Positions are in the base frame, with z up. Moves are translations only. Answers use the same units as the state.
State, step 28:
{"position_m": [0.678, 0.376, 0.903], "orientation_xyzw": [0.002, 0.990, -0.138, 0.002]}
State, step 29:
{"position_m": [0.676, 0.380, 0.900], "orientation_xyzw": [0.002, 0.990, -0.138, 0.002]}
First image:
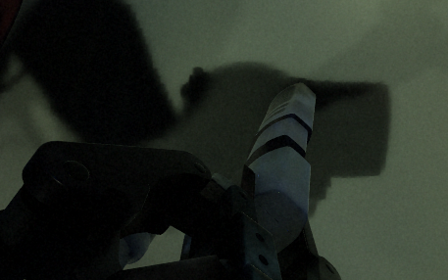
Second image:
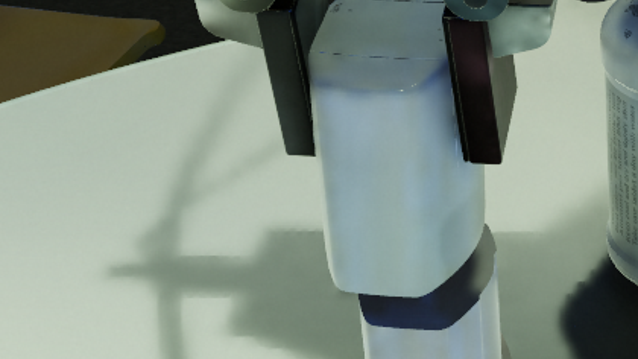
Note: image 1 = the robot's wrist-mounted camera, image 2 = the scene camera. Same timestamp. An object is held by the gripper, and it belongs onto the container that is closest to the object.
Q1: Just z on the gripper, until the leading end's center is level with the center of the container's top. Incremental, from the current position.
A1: [0.000, 0.000, -0.007]
